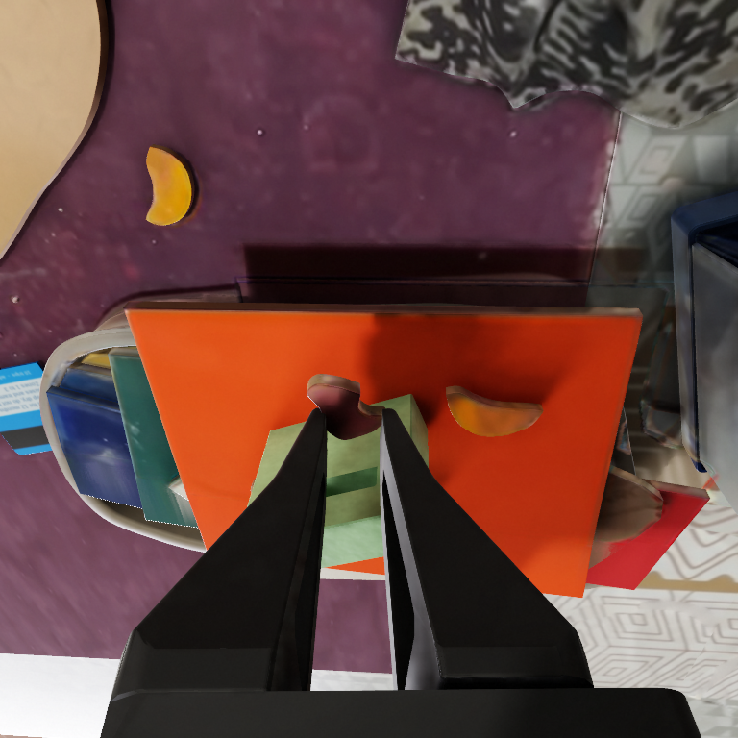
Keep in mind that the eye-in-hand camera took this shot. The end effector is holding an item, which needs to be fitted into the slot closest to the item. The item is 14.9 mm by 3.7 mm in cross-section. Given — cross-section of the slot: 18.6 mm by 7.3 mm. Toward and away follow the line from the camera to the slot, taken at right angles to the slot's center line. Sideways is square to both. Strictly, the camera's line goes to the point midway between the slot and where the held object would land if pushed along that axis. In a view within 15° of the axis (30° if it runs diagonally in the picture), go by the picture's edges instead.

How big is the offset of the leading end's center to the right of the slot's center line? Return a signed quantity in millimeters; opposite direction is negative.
+11.1
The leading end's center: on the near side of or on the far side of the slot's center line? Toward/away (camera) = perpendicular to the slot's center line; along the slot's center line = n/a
Near side
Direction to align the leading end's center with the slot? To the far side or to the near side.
Far side
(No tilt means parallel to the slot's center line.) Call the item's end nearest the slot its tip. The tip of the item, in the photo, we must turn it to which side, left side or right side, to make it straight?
left
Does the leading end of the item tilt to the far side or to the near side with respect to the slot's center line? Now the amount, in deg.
Far side, 6.3°
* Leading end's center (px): (364, 429)
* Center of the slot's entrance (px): (346, 482)
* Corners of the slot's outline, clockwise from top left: (318, 480), (377, 466), (376, 485), (314, 499)
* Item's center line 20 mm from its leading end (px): (321, 382)
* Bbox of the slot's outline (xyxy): [314, 466, 377, 499]
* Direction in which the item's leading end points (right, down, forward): [0.49, 0.61, 0.63]
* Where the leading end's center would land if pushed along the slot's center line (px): (393, 484)
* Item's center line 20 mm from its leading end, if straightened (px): (332, 368)
